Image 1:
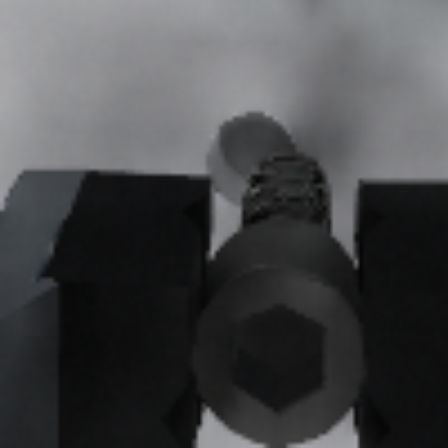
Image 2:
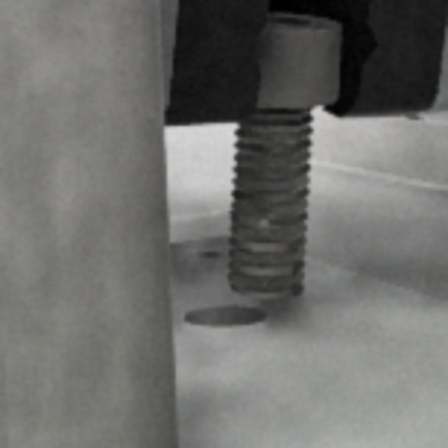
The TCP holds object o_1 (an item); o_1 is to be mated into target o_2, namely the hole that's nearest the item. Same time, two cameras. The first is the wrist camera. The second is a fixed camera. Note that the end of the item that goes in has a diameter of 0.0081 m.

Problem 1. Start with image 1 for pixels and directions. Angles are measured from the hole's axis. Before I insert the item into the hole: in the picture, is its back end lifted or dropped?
Dropped

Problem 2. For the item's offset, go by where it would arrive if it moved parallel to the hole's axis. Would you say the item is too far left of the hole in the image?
No

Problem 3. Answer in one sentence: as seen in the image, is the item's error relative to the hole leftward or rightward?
Its error is rightward.

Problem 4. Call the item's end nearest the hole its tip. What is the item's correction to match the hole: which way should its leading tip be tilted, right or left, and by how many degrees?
Right, 2.1 degrees

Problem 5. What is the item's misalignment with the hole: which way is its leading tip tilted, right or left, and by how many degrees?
Left, 2.1 degrees

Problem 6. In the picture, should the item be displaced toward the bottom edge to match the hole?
No
